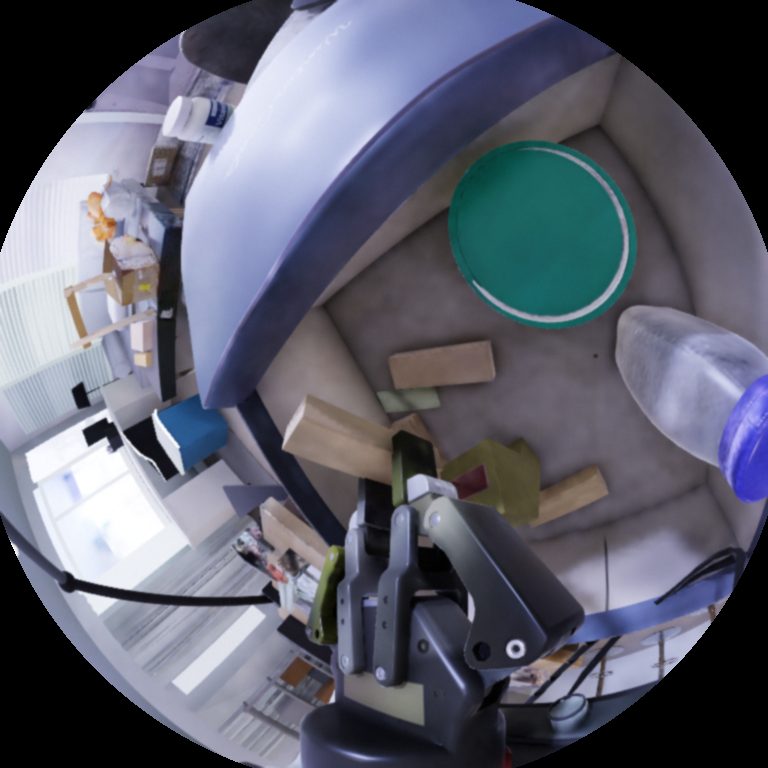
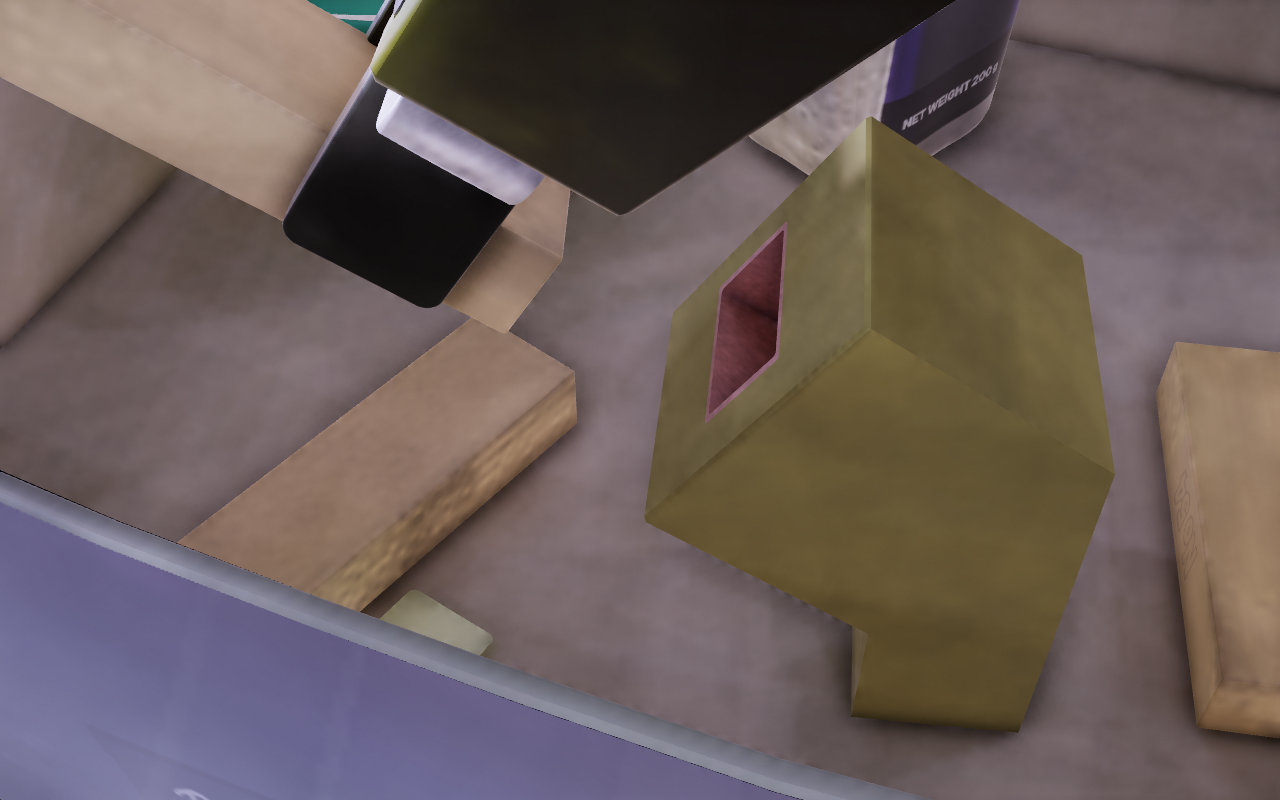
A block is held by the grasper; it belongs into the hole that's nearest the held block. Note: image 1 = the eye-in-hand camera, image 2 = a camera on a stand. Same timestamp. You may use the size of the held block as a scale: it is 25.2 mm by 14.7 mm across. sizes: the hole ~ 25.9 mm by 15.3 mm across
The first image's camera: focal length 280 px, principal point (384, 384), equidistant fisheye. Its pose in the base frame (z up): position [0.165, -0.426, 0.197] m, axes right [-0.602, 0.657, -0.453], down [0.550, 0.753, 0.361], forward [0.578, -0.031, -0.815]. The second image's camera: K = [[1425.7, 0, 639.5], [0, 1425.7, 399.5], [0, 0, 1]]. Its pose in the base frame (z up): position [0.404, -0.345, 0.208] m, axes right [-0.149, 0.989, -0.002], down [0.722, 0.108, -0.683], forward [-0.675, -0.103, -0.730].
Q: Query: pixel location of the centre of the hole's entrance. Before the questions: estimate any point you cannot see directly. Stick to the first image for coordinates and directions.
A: (468, 484)
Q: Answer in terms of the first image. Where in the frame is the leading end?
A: (425, 471)
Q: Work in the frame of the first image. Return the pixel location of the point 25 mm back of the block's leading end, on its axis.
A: (387, 458)
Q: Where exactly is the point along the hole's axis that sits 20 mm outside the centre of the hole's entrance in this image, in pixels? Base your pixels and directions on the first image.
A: (446, 477)
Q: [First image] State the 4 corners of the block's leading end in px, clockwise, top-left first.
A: (409, 471), (438, 448), (443, 470), (412, 493)
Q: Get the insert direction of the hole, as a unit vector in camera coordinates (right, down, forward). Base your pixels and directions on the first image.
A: [0.82, 0.41, 0.41]
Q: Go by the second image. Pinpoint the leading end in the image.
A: (541, 241)
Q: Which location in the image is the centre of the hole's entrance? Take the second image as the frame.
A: (746, 320)
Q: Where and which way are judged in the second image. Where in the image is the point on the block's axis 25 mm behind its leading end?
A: (372, 150)
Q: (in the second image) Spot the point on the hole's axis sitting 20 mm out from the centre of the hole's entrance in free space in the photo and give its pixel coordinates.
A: (629, 252)
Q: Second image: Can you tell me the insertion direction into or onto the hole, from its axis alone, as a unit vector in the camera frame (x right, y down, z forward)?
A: [0.83, 0.45, 0.34]
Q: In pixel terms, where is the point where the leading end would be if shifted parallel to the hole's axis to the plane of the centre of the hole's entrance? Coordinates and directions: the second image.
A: (734, 350)
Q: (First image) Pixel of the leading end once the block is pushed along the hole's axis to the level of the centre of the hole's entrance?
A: (463, 483)
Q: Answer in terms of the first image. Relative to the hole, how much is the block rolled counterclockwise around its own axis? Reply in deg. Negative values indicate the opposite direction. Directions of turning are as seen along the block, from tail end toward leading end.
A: 8
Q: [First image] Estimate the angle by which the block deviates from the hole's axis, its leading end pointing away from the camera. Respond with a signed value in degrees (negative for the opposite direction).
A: -1
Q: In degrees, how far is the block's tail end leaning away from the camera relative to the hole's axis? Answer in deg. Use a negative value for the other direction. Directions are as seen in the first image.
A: 1
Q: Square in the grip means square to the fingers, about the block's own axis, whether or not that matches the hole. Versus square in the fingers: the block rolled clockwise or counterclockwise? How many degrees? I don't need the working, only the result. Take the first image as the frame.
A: 6 degrees counterclockwise
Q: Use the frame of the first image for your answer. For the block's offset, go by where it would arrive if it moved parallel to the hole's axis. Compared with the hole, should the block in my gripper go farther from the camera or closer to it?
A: It should go closer to the camera.
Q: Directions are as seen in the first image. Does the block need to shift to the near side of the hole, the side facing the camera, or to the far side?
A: near
